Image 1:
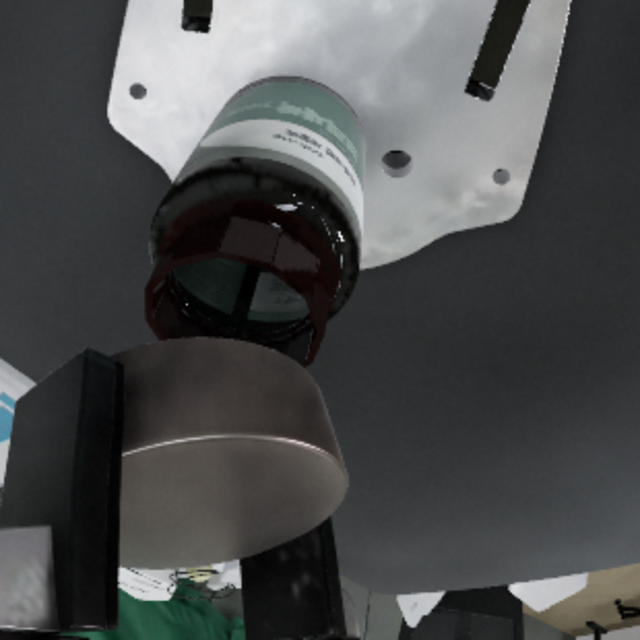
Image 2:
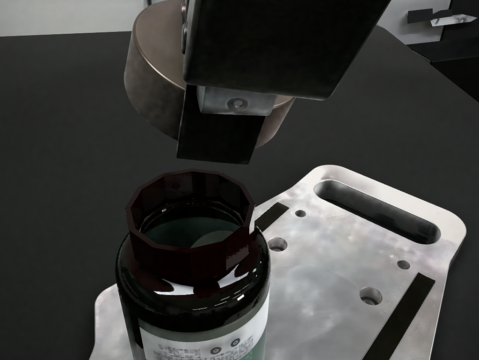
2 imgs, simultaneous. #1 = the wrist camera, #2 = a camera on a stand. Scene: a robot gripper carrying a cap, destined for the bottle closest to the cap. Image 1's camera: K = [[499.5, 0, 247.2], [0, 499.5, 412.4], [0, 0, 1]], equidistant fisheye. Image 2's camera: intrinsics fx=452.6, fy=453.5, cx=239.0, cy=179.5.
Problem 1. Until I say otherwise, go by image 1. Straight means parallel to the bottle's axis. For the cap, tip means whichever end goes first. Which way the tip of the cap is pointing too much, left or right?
It points too much to the left.

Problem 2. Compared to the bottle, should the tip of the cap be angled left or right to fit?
Right.

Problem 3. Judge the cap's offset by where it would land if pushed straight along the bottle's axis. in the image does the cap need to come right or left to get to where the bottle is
right

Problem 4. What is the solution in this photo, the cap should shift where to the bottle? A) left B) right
B

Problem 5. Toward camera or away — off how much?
11.7 mm toward the camera.

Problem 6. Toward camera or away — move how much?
11.7 mm away from the camera.

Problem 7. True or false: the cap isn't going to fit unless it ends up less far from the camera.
False

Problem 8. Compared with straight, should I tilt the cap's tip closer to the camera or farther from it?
Closer to the camera.
